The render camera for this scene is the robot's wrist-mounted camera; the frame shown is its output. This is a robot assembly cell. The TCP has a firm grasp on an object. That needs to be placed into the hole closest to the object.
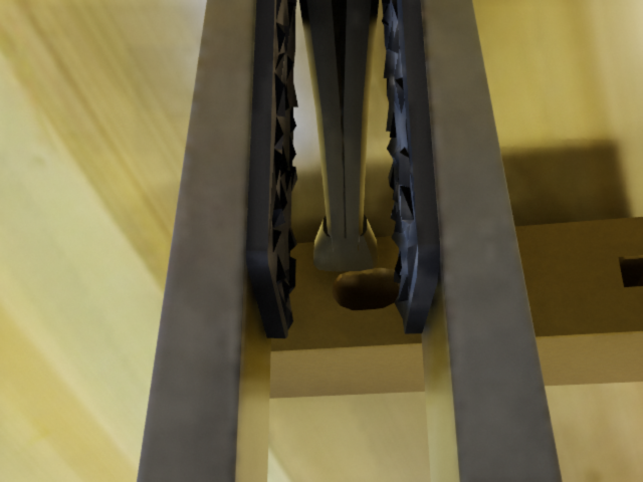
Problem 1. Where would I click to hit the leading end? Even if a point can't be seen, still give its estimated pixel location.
(345, 263)
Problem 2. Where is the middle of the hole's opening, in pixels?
(367, 288)
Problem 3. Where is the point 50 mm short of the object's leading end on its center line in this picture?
(341, 70)
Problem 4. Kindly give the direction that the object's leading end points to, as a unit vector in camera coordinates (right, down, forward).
[0.04, 0.61, 0.79]
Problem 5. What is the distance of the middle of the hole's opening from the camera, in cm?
15.6 cm
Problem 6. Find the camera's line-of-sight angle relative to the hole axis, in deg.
23°
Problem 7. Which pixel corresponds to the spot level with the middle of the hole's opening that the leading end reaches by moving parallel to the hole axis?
(348, 270)
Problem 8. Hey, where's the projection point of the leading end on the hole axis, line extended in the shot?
(365, 282)
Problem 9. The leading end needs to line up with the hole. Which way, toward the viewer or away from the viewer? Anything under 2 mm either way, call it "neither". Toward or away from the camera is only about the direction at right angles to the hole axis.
Toward
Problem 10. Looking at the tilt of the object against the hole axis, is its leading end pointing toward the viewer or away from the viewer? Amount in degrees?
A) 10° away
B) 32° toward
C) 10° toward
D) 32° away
C
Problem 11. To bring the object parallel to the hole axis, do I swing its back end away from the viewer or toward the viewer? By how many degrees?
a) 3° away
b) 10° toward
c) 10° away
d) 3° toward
b
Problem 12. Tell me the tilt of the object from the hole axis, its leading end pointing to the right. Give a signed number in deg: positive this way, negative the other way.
-11
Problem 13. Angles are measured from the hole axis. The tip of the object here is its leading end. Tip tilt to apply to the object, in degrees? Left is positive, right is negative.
-11°
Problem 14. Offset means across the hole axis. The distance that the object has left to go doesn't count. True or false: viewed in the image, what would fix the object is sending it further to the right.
True
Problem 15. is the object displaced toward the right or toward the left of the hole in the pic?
toward the left
